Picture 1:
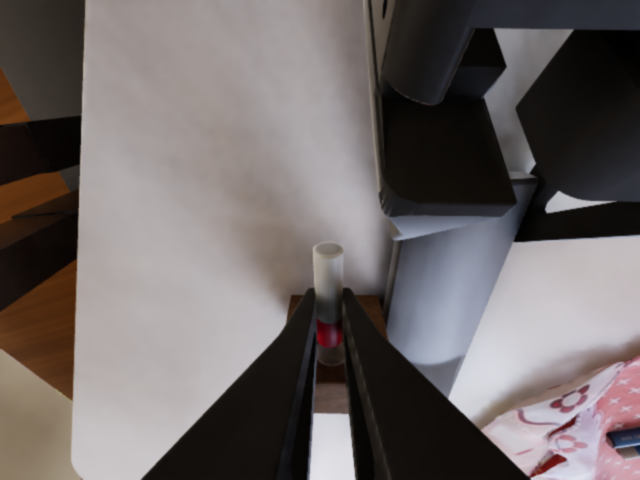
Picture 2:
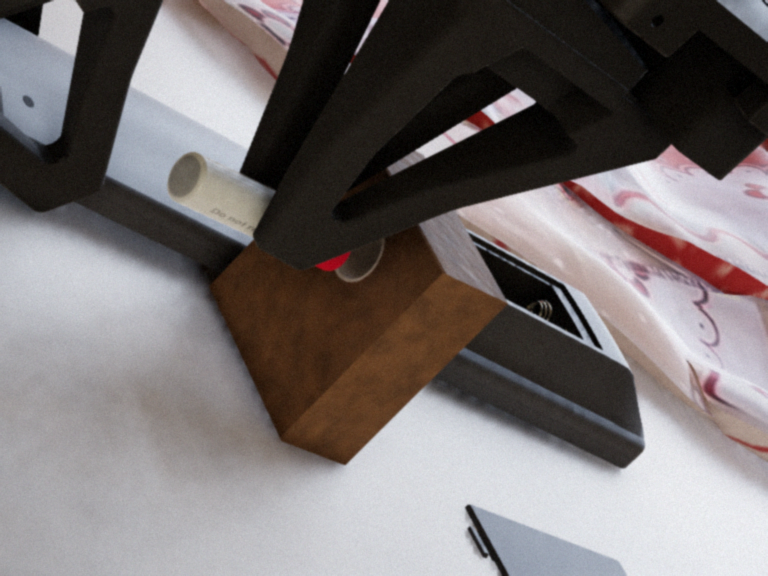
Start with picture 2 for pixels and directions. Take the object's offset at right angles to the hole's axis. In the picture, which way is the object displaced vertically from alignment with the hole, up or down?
Down
